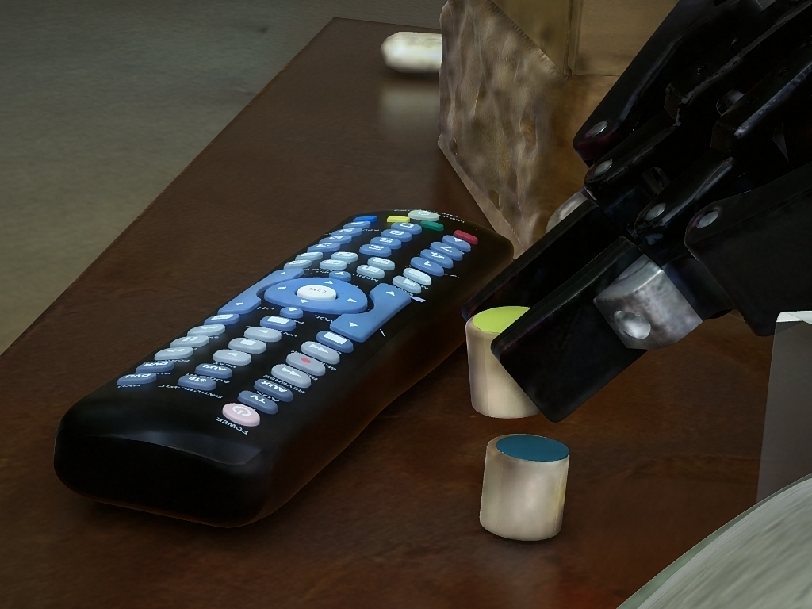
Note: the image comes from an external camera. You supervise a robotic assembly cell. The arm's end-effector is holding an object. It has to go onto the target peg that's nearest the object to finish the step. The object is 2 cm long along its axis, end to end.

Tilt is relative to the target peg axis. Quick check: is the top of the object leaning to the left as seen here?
Yes.
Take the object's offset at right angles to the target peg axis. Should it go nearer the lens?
No
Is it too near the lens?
Yes
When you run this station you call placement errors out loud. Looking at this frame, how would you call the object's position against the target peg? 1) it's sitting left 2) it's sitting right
1
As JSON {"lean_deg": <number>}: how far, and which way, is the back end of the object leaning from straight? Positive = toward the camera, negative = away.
{"lean_deg": 4}
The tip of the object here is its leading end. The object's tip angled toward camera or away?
away
